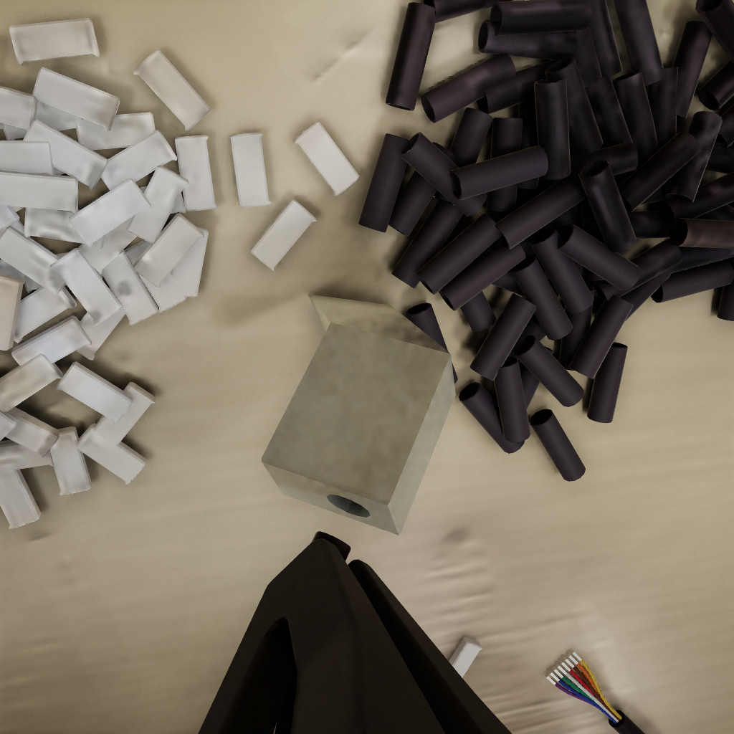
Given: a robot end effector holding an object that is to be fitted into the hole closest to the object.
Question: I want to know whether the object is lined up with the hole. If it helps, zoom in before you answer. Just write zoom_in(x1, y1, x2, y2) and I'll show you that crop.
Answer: zoom_in(270, 450, 390, 570)
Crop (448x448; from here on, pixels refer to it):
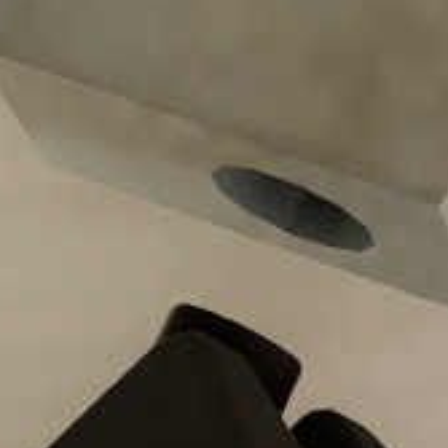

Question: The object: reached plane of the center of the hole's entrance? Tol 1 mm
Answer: no

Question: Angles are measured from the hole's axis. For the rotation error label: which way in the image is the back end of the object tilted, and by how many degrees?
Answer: Left, 2°

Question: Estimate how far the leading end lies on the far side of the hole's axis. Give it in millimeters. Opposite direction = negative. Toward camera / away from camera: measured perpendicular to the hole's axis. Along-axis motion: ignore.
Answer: -5

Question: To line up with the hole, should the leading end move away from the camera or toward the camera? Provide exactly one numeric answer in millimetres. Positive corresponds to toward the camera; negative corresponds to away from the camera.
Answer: -5

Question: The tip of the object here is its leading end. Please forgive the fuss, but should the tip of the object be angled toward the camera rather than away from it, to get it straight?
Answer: No

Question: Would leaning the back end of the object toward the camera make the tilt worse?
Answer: No

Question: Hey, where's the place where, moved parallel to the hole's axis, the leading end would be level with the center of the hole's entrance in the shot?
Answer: (304,185)

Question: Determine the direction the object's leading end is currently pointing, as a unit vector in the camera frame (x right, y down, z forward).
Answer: [0.42, -0.83, 0.36]

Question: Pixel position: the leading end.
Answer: (239,335)

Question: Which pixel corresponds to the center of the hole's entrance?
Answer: (292,209)
